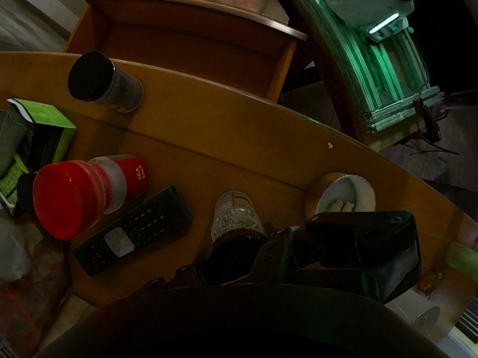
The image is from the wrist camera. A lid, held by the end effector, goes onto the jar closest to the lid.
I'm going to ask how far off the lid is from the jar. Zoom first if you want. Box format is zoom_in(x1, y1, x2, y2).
zoom_in(190, 190, 310, 310)
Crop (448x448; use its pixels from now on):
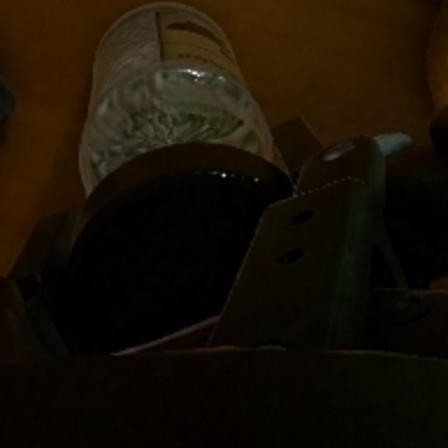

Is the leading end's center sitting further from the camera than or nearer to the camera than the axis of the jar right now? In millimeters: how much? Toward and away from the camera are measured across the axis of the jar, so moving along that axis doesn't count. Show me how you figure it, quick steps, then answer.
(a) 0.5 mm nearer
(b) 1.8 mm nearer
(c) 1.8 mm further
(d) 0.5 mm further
Leading end at (195, 254), jar at (176, 163)
Gap along the axis ≈ 38.2 mm
Pushed straight on, it lands at (181, 169)
Its miss has a component of 7.2 px further from the camera
Scale that way ≈ 4.01 px/mm
Offset = 7.2 / 4.01 = 1.8 mm
Answer: c

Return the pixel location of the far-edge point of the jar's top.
(189, 245)

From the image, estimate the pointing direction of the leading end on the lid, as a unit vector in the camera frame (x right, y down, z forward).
[-0.05, -0.14, 0.99]

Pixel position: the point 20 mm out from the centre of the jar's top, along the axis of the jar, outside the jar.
(182, 202)

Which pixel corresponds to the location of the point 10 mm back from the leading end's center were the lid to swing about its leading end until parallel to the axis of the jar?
(199, 283)
